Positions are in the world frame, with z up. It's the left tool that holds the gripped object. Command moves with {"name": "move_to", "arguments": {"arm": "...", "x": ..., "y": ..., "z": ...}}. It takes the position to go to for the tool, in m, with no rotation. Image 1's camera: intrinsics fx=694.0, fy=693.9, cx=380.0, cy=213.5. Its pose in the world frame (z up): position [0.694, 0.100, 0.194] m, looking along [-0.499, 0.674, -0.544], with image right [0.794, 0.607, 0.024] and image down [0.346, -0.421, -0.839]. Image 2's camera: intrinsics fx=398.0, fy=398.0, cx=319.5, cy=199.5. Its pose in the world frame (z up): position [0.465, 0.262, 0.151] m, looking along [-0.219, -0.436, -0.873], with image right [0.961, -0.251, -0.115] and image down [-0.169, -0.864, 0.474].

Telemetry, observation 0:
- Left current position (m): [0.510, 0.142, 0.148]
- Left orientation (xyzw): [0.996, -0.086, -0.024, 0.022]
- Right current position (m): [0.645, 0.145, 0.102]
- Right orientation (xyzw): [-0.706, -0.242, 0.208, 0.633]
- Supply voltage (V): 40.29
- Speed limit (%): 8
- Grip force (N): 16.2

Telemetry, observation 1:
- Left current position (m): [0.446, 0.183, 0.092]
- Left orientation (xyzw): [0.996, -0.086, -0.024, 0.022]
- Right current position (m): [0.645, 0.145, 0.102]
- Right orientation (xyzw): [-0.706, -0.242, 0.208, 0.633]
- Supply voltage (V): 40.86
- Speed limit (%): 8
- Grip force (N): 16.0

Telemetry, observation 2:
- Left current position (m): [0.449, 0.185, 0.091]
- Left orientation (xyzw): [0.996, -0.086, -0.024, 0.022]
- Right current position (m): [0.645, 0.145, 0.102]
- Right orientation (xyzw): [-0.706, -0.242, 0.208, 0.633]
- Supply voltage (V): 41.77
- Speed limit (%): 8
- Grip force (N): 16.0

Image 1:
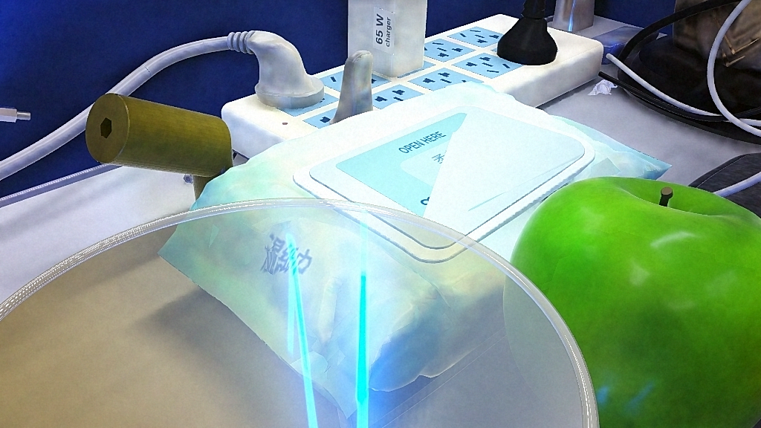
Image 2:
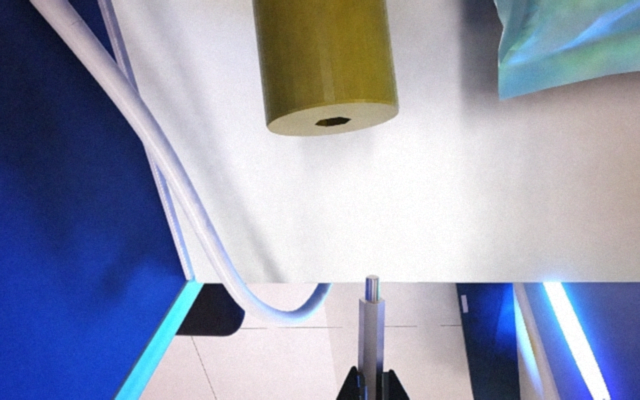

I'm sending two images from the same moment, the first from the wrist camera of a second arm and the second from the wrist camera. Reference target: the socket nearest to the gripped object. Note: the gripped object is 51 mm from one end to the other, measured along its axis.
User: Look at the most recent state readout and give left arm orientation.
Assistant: [0.996, -0.086, -0.024, 0.022]
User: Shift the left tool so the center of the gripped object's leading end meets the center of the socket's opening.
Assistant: {"name": "move_to", "arguments": {"arm": "left", "x": 0.446, "y": 0.215, "z": 0.074}}
